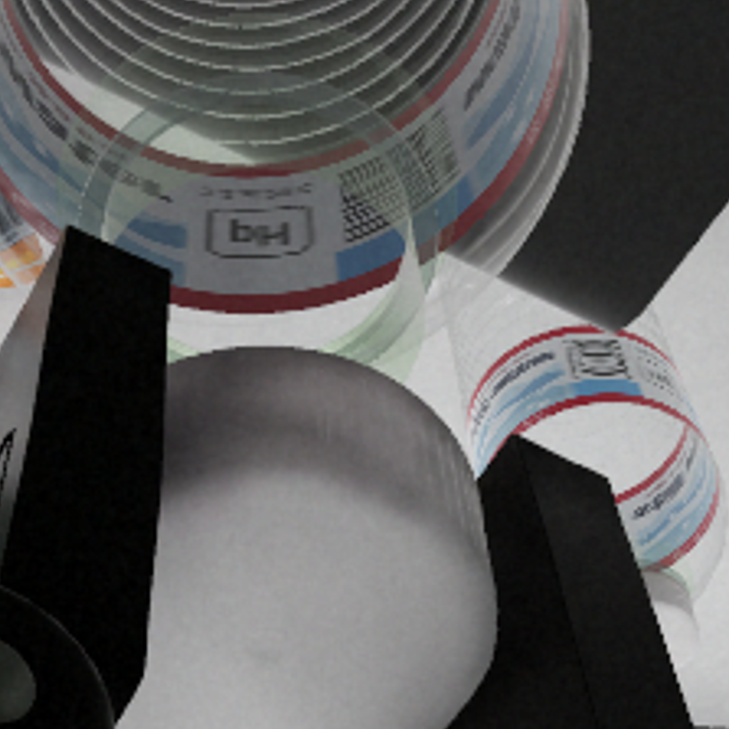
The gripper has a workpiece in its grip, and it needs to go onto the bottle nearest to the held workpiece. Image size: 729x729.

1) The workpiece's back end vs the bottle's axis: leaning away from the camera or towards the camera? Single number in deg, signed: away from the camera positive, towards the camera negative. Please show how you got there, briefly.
Leading end at (262, 530)
10 mm back along its center line: (264, 635)
If it were straight, that would be at (263, 635)
The difference has a component of 0.3 px towards the camera
At about 13.16 px/mm, that's 0.3 / 13.16 = 0.0 mm
Its back end leans asin(0.0 / 10) = 0° that way
Answer: 0
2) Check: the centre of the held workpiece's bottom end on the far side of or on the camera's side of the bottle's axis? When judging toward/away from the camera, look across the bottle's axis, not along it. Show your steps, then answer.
Leading end at (262, 530), bottle at (256, 249)
Gap along the axis ≈ 30.1 mm
Pushed straight on, it lands at (260, 297)
Its miss has a component of 47.4 px away from the camera
Scale that way ≈ 11.31 px/mm
Offset = 47.4 / 11.31 = 4.2 mm
Answer: Far side
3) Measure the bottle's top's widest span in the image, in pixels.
365 px
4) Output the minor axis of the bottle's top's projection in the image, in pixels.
317 px
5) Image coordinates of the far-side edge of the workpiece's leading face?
(263, 690)
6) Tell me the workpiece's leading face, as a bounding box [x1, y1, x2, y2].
[49, 346, 481, 690]
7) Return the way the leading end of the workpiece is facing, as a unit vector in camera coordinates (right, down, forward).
[0.05, -0.54, 0.84]
